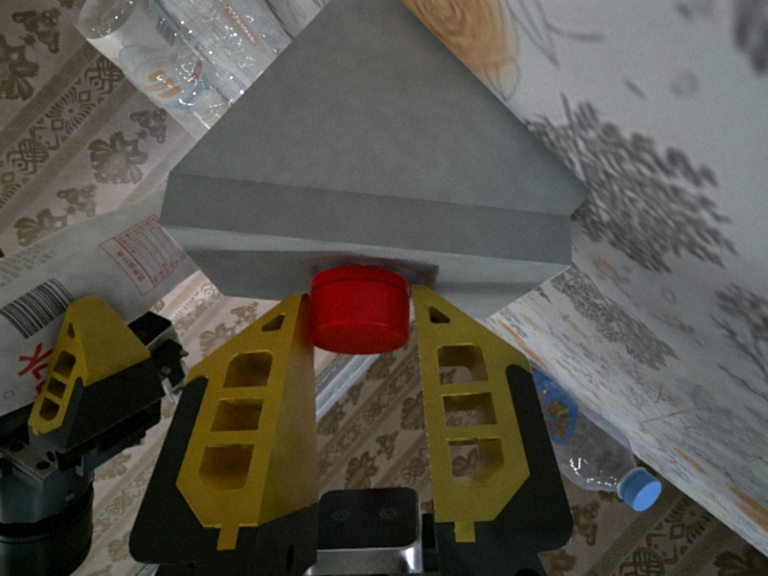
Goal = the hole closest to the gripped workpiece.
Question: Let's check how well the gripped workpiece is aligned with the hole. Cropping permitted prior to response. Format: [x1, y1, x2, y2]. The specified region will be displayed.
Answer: [210, 120, 470, 380]
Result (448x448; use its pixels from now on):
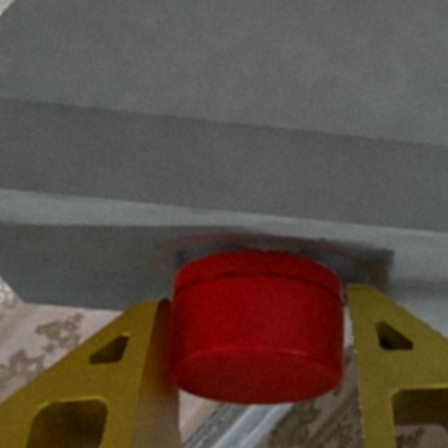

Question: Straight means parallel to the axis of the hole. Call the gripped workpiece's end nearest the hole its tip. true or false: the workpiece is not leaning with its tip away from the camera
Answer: false

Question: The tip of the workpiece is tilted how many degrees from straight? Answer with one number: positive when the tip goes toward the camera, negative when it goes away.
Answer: -9.7°

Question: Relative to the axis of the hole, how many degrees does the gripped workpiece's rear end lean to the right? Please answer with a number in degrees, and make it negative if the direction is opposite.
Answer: +2.8

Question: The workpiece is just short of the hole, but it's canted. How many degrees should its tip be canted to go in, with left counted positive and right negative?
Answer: -2.8°

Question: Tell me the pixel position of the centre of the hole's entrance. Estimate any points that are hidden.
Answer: (267, 273)

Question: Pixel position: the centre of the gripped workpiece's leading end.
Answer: (257, 289)

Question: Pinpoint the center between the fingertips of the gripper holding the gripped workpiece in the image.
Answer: (255, 297)

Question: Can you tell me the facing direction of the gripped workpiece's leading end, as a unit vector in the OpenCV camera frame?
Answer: [0.00, -0.91, 0.42]

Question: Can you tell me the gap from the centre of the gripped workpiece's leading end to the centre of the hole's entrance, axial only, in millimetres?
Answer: 2.8 mm

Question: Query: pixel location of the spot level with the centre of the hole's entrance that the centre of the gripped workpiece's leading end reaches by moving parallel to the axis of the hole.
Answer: (258, 273)
